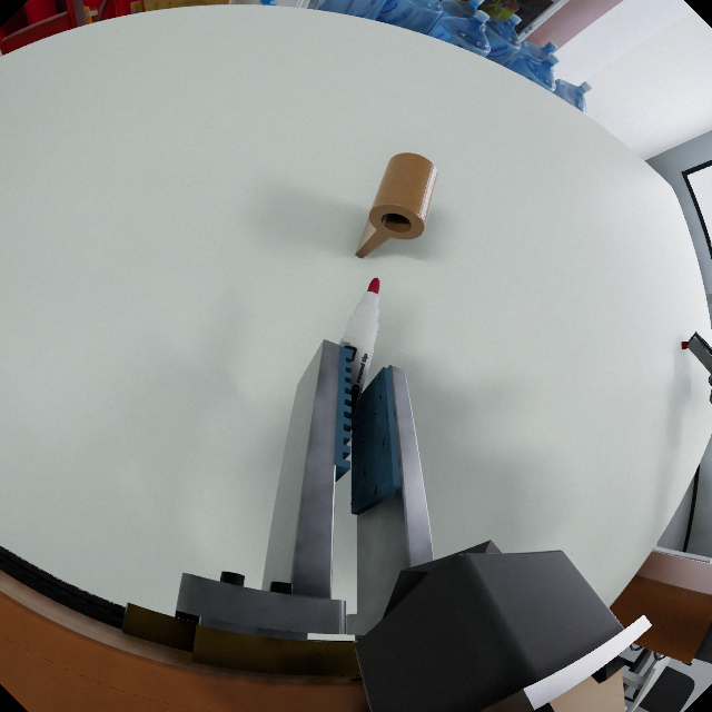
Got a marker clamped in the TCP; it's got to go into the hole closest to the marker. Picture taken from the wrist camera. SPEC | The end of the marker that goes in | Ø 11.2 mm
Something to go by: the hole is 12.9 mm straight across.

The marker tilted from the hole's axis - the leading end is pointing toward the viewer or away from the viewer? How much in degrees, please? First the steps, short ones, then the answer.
Leading end at [376, 278]
30 mm back along its center line: [354, 352]
If it were straight, that would be at [353, 353]
The difference has a component of 0.5 px toward the viewer
At about 0.61 px/mm, that's 0.5 / 0.61 = 0.8 mm
Its tail end leans asin(0.8 / 30) = 2° that way, so its leading end points away from the viewer
Final answer: away, 2°

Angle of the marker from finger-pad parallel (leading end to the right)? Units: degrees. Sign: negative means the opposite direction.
0

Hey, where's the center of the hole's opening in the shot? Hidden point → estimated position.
[396, 223]

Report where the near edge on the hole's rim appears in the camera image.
[399, 214]

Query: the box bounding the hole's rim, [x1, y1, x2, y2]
[381, 213, 411, 232]

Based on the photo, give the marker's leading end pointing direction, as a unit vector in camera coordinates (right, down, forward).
[0.28, -0.93, 0.23]

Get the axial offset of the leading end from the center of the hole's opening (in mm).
28.0 mm

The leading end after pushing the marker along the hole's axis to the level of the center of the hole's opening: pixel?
[395, 220]
